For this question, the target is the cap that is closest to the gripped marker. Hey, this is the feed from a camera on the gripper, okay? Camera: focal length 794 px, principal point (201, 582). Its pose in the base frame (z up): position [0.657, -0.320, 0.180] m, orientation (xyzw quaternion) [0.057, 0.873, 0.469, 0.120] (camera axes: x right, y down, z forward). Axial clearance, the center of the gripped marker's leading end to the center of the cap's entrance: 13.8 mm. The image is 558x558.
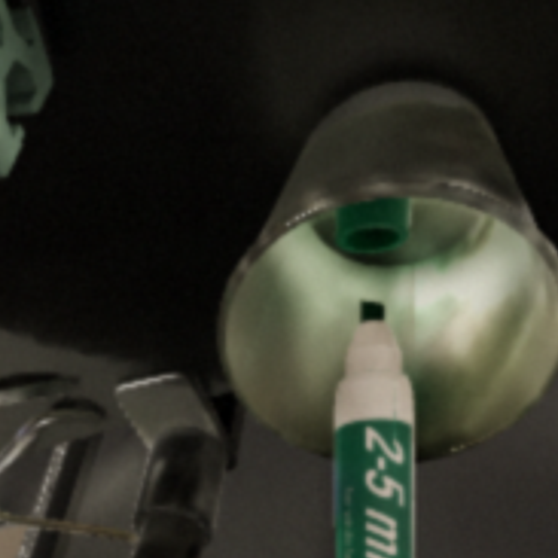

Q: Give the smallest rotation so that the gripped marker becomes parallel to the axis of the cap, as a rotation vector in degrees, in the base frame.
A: [-9, 1, -1]
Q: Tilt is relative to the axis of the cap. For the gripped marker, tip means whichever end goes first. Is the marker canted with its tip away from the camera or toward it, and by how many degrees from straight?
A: Tip away from the camera, 9°
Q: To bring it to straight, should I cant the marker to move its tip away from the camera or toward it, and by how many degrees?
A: Tip toward the camera, 9°
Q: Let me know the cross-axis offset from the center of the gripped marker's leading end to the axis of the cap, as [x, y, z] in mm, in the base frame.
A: [-0.2, 0.1, -0.1]
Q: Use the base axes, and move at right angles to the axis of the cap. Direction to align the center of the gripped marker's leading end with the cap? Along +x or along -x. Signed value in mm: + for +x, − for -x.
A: -0.2
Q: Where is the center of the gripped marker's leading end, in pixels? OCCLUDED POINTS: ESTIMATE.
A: (370, 300)
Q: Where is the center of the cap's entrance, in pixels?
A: (371, 239)
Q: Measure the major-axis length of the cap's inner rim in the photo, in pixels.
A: 56
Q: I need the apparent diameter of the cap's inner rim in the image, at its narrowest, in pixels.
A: 22
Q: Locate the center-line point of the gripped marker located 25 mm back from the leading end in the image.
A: (370, 406)
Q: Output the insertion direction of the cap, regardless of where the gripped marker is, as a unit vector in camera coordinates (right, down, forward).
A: [0.01, -1.00, -0.02]
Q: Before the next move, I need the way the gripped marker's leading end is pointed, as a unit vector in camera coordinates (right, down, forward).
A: [0.02, -0.99, 0.14]
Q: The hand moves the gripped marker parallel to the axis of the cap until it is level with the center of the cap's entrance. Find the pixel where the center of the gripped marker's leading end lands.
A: (370, 238)
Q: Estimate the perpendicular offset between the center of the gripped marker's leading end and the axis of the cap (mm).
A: 0.3
